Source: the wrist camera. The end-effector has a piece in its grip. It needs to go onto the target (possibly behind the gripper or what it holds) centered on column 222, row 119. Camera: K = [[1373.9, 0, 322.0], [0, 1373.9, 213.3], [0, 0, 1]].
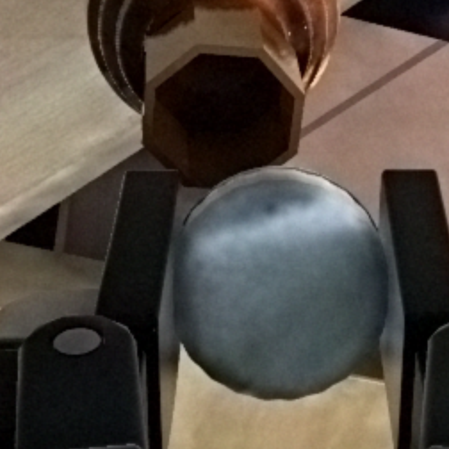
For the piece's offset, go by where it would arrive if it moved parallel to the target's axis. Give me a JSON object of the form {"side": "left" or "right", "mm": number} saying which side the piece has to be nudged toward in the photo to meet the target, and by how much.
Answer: {"side": "left", "mm": 5}

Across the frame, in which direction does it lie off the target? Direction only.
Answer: right

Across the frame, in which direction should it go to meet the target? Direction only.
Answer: left

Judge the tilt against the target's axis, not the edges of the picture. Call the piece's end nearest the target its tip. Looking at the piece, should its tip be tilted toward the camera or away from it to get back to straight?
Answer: toward

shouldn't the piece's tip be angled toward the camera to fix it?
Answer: yes

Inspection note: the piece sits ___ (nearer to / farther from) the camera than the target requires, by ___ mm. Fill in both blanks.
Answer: Farther from, 15 mm

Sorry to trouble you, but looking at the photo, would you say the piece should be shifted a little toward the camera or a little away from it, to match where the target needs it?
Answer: toward

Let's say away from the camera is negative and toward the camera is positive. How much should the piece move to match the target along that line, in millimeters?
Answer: +15 mm
